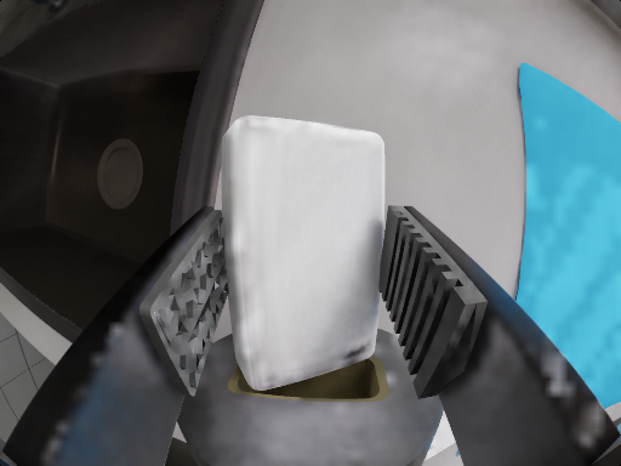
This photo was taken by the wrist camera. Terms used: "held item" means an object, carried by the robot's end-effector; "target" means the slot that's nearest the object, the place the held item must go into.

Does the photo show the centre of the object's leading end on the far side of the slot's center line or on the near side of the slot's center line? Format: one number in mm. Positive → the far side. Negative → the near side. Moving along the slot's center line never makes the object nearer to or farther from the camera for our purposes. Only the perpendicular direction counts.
-0.6
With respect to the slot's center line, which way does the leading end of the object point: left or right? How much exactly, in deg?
Left, 1 deg
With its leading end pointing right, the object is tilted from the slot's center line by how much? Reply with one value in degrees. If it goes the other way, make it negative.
-1
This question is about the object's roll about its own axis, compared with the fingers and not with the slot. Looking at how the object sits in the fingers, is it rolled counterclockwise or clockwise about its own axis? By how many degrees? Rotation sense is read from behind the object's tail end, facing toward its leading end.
Counterclockwise, 26 deg
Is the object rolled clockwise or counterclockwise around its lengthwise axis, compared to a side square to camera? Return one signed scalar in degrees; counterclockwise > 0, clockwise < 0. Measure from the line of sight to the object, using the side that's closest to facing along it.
+26
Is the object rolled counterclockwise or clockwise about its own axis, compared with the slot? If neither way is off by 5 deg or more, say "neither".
Counterclockwise
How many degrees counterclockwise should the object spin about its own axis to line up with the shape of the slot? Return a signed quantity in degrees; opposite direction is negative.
-33
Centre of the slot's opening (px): [308, 375]
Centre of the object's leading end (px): [308, 364]
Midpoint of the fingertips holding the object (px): [308, 248]
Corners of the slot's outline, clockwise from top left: [252, 353], [373, 357], [381, 397], [232, 389]
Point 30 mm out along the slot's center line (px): [306, 292]
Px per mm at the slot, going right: 3.1
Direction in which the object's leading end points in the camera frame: [0.00, 0.99, 0.15]
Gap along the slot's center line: 5.3 mm
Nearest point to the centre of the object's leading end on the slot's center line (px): [308, 363]
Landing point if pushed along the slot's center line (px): [308, 377]
